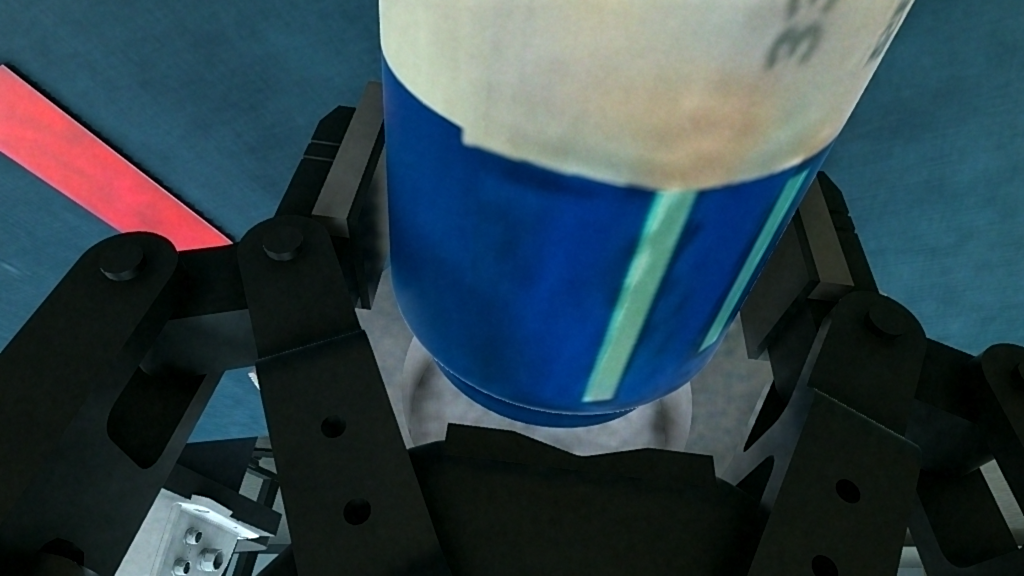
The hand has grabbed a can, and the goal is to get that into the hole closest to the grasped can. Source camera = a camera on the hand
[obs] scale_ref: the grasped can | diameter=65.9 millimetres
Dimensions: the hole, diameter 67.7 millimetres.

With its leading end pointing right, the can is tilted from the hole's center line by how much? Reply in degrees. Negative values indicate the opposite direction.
-1

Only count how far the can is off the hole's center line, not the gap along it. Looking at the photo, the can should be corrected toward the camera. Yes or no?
Yes

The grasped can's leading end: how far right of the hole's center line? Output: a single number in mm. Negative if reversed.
-2.7

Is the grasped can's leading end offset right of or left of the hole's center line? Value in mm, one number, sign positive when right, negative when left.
-2.7

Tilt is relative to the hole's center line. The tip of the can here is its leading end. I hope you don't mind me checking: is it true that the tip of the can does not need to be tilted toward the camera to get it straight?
Yes

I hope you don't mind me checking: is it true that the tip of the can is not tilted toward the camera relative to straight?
No

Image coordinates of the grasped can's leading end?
[548, 318]

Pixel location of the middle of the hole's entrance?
[547, 379]

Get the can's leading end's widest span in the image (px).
253 px

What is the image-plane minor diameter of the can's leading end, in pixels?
186 px

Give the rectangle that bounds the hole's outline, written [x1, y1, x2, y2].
[401, 263, 691, 532]

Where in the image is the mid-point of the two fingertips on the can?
[576, 150]

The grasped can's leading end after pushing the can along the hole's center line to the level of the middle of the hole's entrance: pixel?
[541, 356]

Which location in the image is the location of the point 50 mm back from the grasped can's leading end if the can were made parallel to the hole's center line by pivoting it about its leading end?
[584, 143]
